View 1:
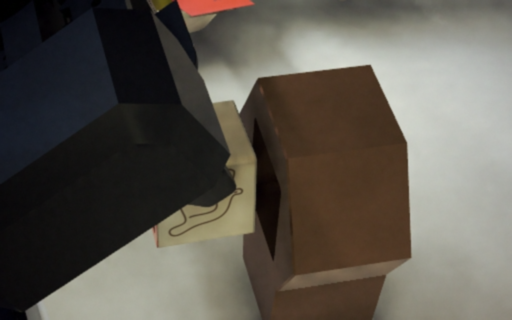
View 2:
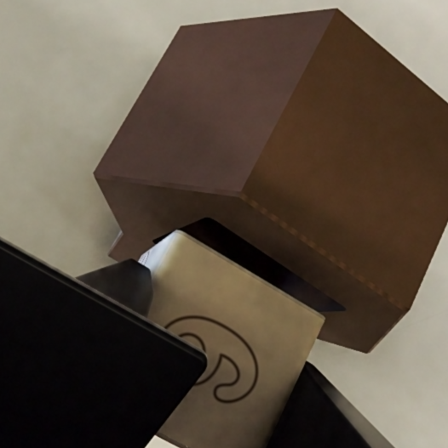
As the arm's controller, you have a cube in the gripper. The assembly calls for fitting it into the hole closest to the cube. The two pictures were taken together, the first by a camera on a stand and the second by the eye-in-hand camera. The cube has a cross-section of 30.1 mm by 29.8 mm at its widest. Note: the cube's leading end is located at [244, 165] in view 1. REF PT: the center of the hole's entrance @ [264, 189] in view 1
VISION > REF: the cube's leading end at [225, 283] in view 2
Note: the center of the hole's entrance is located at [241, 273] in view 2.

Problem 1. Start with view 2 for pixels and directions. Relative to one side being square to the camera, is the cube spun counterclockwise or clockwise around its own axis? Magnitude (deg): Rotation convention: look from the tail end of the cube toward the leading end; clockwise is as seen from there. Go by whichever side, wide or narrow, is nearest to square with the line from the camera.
14 degrees clockwise
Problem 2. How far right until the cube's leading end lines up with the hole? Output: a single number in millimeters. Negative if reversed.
2
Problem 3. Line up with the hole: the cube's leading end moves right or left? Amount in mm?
2 mm right
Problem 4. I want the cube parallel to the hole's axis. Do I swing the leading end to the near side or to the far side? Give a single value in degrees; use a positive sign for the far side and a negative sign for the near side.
1
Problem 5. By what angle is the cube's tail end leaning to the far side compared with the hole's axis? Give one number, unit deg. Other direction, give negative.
1
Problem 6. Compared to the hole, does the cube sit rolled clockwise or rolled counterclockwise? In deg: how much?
6 degrees counterclockwise
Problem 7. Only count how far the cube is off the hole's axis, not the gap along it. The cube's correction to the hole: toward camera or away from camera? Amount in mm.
Away from camera, 8 mm.
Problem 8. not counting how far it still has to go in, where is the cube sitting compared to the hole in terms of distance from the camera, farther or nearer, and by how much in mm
nearer, 8 mm
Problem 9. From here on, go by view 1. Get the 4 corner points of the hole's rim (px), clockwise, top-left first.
[254, 115], [281, 190], [273, 263], [248, 189]
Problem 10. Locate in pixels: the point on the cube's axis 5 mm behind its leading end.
[228, 168]
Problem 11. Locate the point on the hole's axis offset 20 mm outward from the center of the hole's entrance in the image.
[200, 198]
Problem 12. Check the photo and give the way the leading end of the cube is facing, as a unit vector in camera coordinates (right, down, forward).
[0.97, -0.14, 0.21]
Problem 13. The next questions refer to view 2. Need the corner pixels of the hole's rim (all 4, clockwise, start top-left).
[150, 241], [208, 215], [350, 310], [265, 314]
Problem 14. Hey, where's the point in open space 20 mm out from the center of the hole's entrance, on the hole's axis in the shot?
[197, 361]
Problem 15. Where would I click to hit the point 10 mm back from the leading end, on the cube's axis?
[201, 330]
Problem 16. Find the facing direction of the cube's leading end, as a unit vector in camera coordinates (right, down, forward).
[0.45, -0.87, 0.20]
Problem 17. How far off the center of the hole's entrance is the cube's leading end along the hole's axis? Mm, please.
6 mm
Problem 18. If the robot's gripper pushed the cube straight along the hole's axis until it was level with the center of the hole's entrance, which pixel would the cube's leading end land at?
[238, 257]
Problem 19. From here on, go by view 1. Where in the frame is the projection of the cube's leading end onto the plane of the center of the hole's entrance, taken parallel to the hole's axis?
[262, 163]
